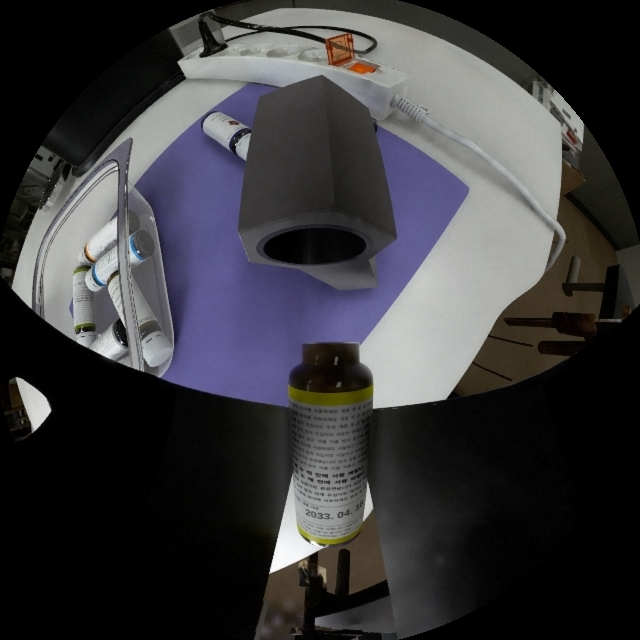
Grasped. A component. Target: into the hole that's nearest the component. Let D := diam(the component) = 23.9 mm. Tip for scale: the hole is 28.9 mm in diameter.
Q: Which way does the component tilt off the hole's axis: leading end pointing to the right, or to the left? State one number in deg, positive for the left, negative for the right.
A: -2
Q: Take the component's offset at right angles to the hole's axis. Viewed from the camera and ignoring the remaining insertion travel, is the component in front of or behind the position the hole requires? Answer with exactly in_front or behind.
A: behind
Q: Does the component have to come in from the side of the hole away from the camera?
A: Yes
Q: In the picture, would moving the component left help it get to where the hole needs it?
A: Yes
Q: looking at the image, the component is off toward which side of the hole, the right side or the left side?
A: the right side
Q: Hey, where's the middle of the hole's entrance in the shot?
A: (314, 249)
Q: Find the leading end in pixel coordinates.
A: (330, 343)
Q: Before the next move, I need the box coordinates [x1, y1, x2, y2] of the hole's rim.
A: [263, 228, 366, 264]
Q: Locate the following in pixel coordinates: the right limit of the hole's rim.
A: (365, 248)
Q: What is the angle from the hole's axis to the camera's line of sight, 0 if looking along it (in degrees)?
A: 70°
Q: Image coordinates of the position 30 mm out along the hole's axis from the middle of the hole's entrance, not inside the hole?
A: (319, 357)
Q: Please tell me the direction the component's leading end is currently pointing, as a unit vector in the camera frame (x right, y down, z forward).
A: [-0.01, -1.00, 0.05]
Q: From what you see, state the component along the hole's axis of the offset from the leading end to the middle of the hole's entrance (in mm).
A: 26.3 mm
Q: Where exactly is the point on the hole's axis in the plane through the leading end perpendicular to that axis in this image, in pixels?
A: (318, 344)
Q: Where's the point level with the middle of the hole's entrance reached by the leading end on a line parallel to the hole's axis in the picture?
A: (326, 251)
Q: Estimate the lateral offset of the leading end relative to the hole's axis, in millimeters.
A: 3.7 mm
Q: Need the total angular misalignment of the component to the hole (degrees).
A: 2°
